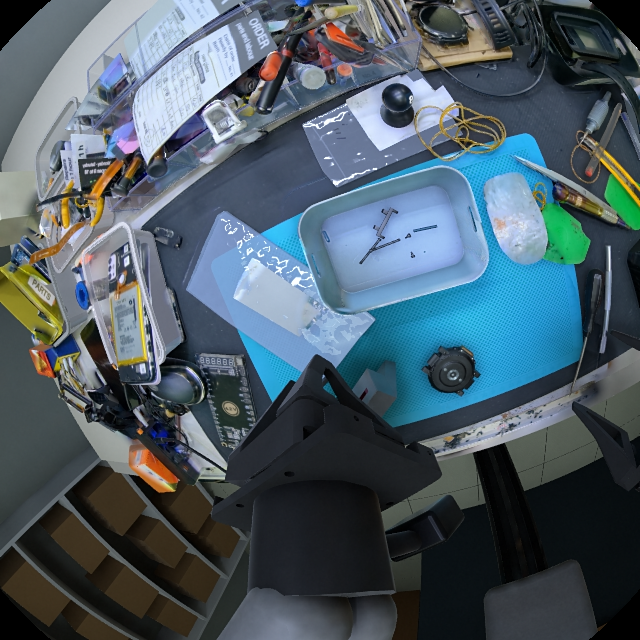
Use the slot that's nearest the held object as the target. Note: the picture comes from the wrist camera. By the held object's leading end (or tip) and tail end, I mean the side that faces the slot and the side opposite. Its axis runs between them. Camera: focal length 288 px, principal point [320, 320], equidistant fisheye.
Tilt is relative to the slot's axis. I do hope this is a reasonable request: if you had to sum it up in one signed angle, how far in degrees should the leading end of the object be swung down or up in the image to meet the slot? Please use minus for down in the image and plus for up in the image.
+10°

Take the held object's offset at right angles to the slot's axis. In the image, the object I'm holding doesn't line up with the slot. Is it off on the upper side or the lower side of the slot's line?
upper

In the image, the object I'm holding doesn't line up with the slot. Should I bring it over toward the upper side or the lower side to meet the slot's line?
lower

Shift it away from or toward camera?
Away

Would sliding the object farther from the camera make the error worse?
No

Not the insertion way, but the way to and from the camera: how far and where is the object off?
15.6 mm too close to the camera

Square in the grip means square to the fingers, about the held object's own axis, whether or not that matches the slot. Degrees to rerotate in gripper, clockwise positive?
+5°

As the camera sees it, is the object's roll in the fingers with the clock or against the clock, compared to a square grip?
against the clock
